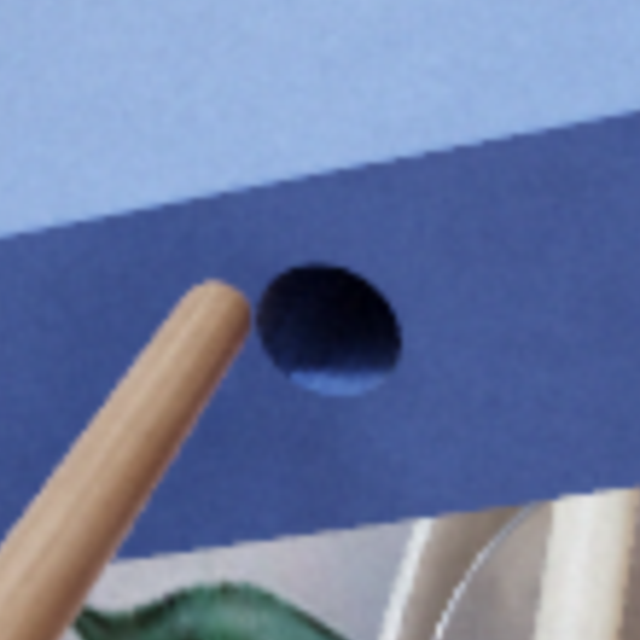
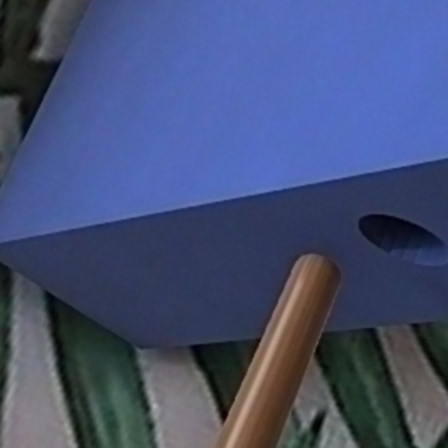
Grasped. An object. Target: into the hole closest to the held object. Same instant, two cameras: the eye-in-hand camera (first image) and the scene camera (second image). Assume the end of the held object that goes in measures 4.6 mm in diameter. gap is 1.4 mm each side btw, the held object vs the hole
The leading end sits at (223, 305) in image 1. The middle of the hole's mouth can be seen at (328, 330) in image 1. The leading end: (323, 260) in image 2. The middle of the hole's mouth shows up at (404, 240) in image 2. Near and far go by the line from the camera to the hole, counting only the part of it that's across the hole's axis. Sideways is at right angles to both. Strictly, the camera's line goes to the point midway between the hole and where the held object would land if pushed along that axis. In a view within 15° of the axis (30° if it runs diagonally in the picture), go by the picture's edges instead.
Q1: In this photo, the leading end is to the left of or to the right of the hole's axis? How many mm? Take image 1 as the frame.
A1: left, 4.9 mm

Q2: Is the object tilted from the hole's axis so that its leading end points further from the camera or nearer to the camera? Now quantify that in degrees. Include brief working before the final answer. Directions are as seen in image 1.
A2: If it were straight, the object would be seen about 36° from end-on
It's seen about 38° from end-on
Its rear end leans 38 - 36 = 2° further from the camera, so its leading end points nearer to the camera
So: nearer, 2°

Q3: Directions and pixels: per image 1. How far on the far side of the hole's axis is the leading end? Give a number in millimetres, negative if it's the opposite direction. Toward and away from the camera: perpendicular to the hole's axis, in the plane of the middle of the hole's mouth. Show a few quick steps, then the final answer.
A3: Image 1: leading end at (223, 305), hole at (328, 330)
Image 2: leading end at (323, 260), hole at (404, 240)
Let g be the gap along the axis, d the offset away from image 1's camera, and s the offset to the right in image 1
s ≈ -4.9 mm
In image 1 it looks 1.6 mm out along the axis: 0.58 g + 0.81 d + 0.02 s = 1.6
In image 2 it looks 3.6 mm out along the axis: 0.93 g + 0.37 d - 0.06 s = 3.6
Solving: g = 3.8 mm, d = -0.6 mm
So: -0.6
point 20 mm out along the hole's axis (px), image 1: (190, 548)
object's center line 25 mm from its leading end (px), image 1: (28, 596)
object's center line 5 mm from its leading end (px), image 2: (298, 320)
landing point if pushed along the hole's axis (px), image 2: (342, 215)
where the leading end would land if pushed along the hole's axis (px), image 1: (249, 267)
